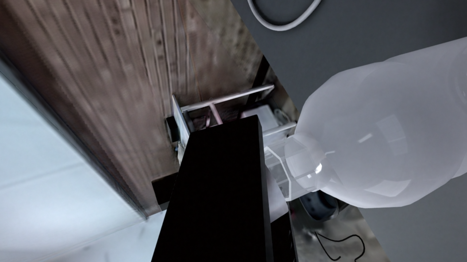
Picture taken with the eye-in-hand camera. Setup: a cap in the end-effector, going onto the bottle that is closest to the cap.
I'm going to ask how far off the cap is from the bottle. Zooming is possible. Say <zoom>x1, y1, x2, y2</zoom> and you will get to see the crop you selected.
<zoom>210, 90, 350, 230</zoom>
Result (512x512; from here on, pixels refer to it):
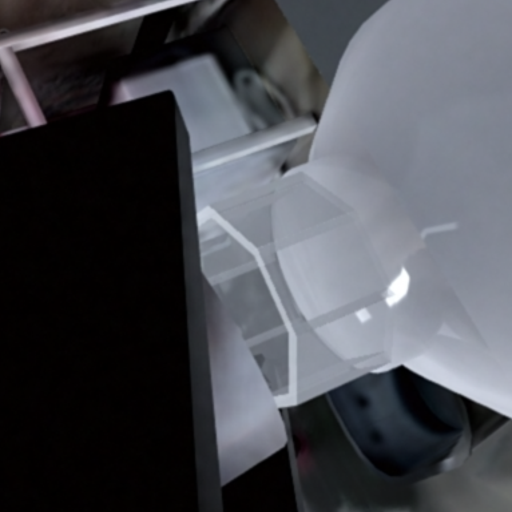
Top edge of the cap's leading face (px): (135, 202)
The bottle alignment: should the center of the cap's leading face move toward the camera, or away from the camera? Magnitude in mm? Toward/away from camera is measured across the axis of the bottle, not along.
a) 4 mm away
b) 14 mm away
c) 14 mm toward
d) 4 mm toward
a
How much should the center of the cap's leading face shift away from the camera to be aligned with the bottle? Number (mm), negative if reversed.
4
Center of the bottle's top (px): (235, 309)
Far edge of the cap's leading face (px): (188, 323)
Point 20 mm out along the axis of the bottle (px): (83, 370)
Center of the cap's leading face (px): (206, 320)
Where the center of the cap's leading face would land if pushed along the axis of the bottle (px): (248, 303)
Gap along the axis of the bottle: 6 mm
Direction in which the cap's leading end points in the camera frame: [0.87, -0.48, 0.12]
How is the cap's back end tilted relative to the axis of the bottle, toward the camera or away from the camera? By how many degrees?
13° away
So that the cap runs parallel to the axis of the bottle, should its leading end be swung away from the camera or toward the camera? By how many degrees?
13° away
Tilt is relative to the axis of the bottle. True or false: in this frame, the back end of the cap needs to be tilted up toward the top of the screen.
True
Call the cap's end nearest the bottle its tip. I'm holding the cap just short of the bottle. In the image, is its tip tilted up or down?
Up
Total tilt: 15°
